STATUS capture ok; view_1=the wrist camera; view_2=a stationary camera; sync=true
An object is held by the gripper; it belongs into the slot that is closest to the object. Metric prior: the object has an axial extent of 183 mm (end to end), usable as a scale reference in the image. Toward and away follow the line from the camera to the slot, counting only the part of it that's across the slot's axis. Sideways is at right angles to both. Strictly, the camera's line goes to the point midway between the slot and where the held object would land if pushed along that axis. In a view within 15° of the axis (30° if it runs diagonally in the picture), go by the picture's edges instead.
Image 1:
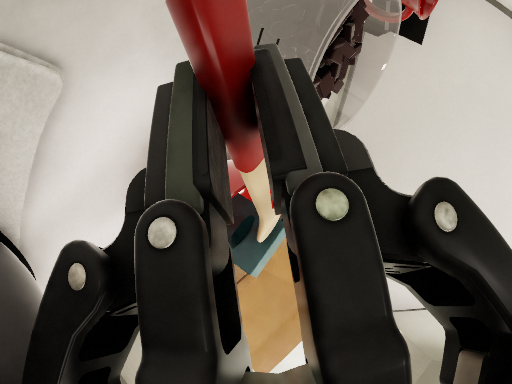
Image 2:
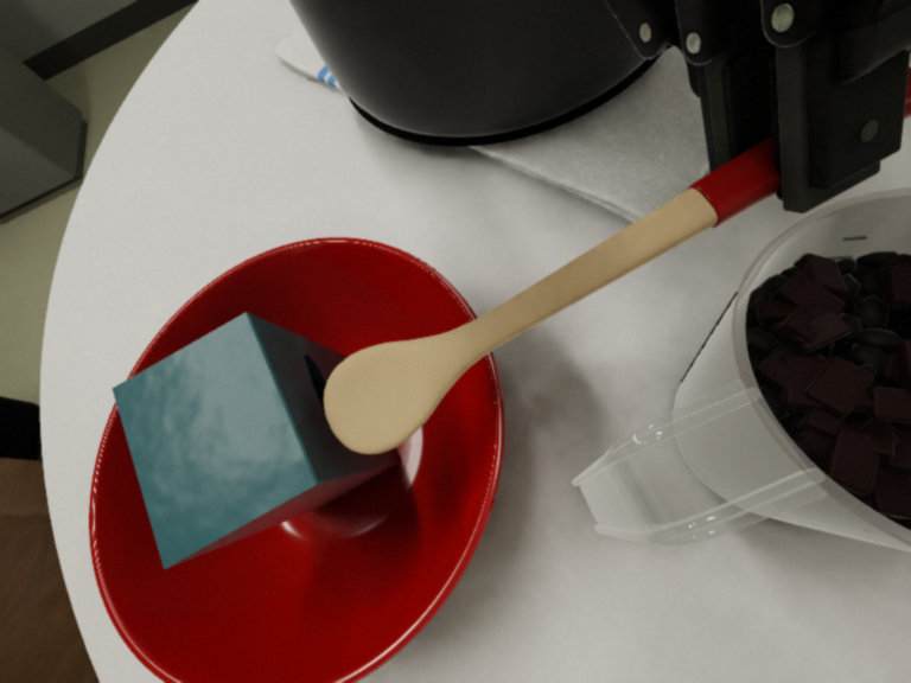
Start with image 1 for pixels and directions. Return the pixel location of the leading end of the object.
(270, 229)
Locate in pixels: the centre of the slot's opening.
(242, 231)
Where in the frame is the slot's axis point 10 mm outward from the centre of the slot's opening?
(239, 229)
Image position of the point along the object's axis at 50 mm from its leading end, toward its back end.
(265, 212)
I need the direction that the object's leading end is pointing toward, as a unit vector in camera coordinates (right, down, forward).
[0.11, 0.37, 0.92]
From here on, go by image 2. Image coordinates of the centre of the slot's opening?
(325, 397)
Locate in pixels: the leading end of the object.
(331, 424)
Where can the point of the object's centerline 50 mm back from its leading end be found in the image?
(483, 335)
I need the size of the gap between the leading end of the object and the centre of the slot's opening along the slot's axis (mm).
6.4 mm
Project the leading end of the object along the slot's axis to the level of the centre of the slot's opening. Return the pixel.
(311, 435)
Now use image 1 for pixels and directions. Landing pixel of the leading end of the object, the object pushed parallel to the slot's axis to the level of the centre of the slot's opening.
(270, 231)
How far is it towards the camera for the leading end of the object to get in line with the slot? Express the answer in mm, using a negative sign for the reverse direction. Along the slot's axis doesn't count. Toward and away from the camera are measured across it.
-11.2
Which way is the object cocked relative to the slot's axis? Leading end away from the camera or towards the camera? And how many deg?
Away, 1 degree
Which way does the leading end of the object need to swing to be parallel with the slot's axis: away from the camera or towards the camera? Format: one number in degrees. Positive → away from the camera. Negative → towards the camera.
-1
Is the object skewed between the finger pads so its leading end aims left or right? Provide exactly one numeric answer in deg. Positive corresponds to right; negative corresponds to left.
1
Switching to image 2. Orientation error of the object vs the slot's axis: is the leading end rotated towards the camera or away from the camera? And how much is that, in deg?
0 degrees
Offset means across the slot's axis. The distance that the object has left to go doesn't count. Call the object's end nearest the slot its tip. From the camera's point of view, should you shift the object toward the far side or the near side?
The far side
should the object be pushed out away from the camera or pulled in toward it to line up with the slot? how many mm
pushed out away from the camera, 23.3 mm
